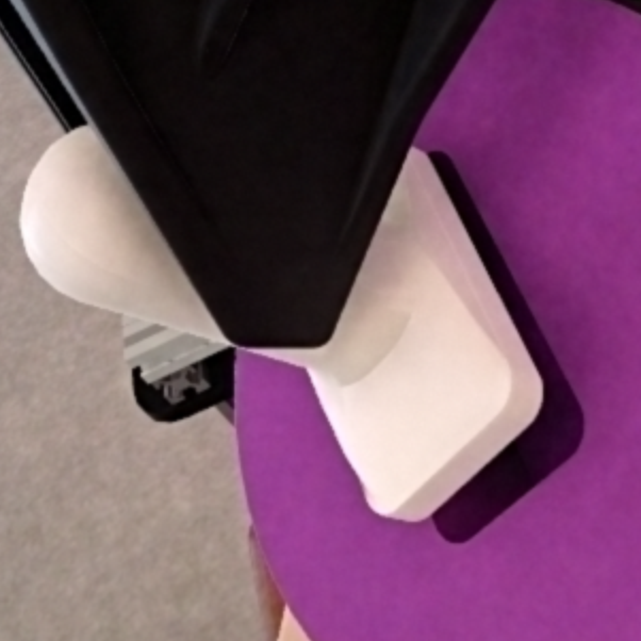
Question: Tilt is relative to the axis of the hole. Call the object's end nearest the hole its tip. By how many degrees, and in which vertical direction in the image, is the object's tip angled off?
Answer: 7° down

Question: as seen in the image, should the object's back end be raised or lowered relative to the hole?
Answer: it should be lowered.

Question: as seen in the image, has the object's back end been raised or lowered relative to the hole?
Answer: it's been raised.

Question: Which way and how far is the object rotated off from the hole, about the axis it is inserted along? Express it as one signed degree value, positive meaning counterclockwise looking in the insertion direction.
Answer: +4°

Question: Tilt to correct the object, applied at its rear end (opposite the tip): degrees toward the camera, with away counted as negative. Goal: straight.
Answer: 2°

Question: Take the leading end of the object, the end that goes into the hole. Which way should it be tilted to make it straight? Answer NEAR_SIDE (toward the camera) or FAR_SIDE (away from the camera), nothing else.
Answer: FAR_SIDE

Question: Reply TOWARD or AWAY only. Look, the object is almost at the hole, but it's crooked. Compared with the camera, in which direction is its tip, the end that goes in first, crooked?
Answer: TOWARD

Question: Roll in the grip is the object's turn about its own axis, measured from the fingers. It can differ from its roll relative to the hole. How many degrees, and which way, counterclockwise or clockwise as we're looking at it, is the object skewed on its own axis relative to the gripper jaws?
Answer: 22 degrees clockwise

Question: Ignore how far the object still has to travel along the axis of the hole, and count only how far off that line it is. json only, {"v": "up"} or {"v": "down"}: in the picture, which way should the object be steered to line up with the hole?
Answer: {"v": "down"}
